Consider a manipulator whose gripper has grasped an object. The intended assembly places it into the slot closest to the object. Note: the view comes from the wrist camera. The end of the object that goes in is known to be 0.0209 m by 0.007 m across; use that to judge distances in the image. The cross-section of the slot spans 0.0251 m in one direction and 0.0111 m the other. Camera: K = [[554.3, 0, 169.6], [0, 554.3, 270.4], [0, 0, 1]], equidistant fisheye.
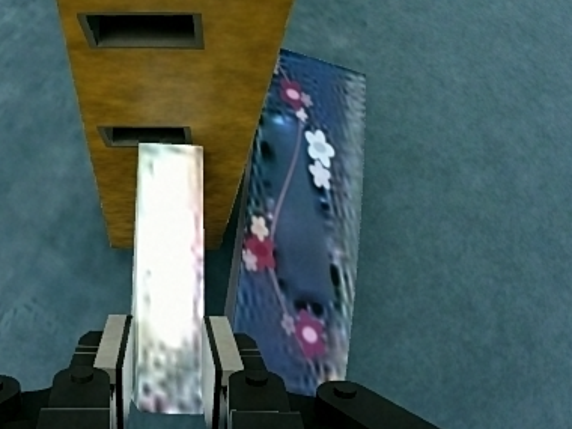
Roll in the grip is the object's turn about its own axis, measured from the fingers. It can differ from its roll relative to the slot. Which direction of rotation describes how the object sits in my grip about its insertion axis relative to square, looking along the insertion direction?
Clockwise
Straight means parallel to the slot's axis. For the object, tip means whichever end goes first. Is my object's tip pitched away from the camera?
No.
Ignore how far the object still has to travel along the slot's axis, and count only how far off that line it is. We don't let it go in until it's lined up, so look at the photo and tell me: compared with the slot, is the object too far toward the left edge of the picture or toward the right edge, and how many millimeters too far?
Toward the right edge, 7.6 mm
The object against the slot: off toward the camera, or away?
away
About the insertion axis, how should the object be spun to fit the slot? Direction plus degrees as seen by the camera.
CCW 6°
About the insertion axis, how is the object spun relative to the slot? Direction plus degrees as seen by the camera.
CW 6°
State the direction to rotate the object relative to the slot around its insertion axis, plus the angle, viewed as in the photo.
counterclockwise, 6°
